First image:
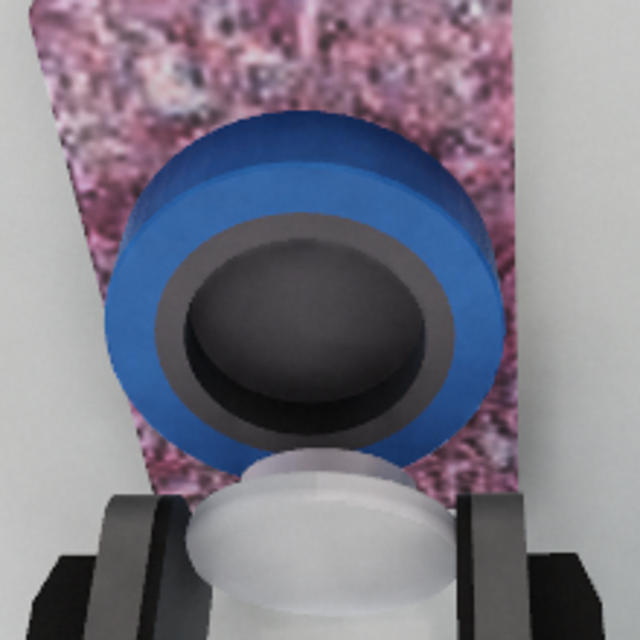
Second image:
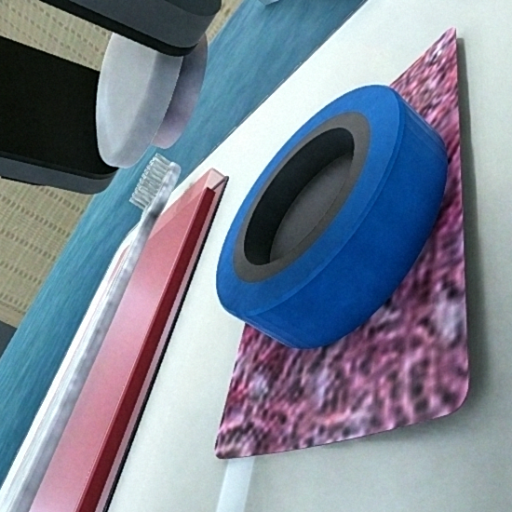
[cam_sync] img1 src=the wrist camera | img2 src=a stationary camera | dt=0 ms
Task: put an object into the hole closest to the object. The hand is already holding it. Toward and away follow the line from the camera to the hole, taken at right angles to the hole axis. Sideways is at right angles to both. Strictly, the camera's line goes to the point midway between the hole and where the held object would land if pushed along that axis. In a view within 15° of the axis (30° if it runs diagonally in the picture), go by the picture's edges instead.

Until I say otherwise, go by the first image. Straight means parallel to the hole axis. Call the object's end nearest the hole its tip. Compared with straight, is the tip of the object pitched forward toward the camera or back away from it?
The tip is pitched forward toward the camera.

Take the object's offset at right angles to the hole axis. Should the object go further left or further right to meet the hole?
left

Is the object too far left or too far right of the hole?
right
